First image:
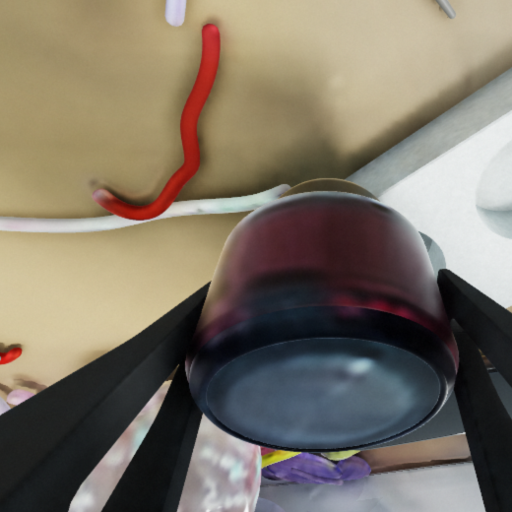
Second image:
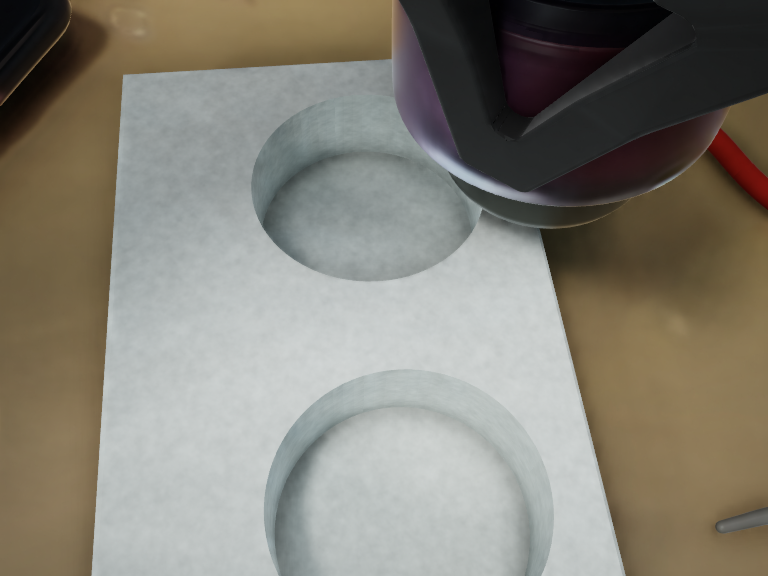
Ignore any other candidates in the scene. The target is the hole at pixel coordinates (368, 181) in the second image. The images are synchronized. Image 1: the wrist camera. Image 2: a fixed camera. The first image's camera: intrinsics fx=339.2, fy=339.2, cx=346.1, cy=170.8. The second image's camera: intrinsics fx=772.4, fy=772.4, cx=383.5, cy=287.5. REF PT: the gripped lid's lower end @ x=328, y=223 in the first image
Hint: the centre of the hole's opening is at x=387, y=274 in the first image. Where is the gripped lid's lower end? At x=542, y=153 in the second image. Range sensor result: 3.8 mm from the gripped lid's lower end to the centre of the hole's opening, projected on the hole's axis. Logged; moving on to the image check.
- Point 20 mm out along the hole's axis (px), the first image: x=394, y=310
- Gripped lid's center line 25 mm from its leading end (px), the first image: x=328, y=272
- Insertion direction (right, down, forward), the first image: [-0.05, -0.47, 0.88]
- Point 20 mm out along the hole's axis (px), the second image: x=370, y=125
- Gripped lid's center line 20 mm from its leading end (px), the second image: x=555, y=92
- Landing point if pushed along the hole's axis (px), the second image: x=539, y=163
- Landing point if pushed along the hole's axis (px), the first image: x=328, y=218
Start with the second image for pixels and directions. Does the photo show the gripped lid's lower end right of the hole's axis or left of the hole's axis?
Right
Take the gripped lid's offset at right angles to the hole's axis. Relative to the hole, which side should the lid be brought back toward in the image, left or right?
Left
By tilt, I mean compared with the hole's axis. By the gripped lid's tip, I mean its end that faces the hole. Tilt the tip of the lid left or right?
Left
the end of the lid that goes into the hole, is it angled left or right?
right
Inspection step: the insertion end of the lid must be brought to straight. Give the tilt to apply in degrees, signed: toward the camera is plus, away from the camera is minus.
-2°
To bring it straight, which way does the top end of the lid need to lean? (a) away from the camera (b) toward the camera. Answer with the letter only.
b
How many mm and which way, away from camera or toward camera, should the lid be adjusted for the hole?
14 mm toward the camera.
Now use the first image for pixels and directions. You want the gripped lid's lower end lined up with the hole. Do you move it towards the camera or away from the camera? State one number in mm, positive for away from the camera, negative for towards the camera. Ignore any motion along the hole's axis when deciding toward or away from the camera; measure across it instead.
35
